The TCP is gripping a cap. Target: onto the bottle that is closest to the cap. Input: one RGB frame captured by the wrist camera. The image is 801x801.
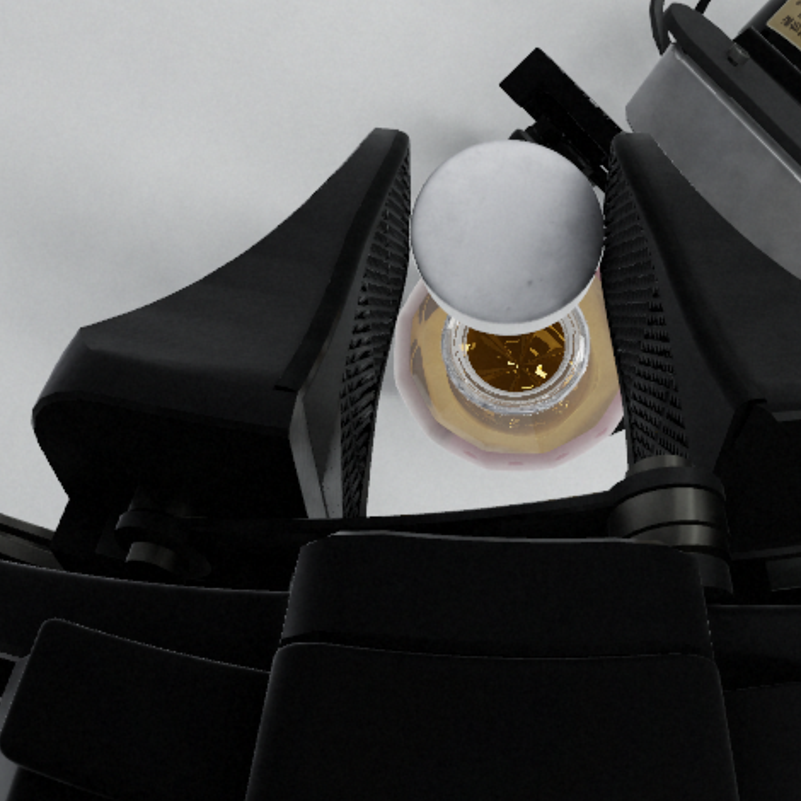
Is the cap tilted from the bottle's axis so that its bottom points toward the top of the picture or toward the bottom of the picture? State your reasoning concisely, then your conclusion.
Bottom at [507, 247]
10 mm back along its center line: [507, 231]
If it were straight, that would be at [506, 236]
The difference has a component of 5.5 px toward the top of the picture
At about 6.23 px/mm, that's 5.5 / 6.23 = 0.9 mm
Its tail end leans asin(0.9 / 10) = 5° that way, so its bottom points toward the bottom of the picture
Answer: Down
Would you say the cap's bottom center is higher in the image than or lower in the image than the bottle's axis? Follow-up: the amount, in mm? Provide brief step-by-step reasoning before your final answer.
Bottom at [507, 247], bottle at [513, 341]
Gap along the axis ≈ 21.1 mm
Pushed straight on, it lands at [509, 265]
Its miss has a component of 75.9 px toward the top of the picture
Scale that way ≈ 5.13 px/mm
Offset = 75.9 / 5.13 = 14.8 mm
Answer: Higher, 14.8 mm
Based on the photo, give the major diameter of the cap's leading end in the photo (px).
182 px
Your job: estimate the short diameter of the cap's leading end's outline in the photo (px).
170 px
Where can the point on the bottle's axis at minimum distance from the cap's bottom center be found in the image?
[511, 334]
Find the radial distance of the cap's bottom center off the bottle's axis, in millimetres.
14.8 mm
